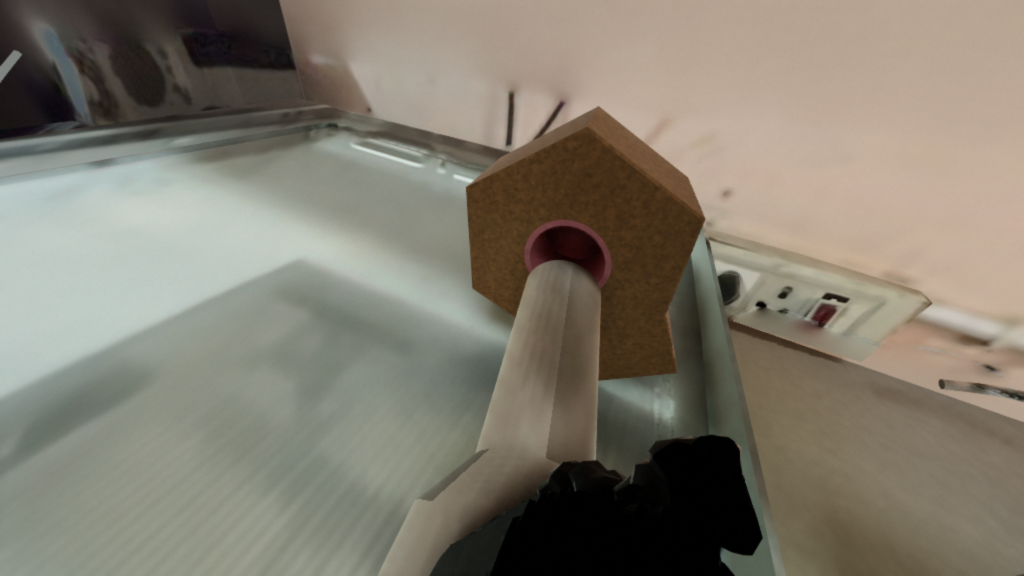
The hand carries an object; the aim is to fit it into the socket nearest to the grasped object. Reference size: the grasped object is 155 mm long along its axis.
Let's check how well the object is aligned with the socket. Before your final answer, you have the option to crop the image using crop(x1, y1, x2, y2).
crop(430, 110, 820, 500)
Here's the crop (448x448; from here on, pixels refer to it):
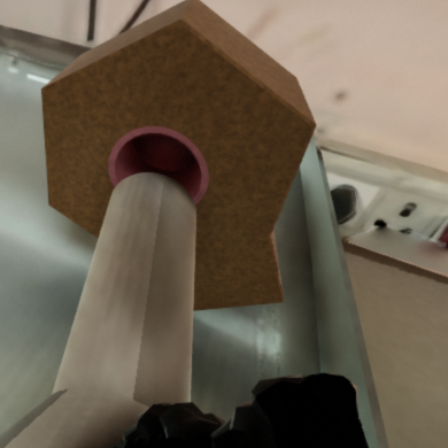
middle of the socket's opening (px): (157,173)
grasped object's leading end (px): (152,210)
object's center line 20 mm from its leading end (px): (134,288)
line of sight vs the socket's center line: 32.1°
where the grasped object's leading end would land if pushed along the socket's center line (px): (164,168)
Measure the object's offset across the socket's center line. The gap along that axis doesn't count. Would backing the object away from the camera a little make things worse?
No
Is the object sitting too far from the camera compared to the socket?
No
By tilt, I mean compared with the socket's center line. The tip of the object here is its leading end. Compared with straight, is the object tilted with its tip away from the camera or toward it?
It's tilted with its tip away from the camera.
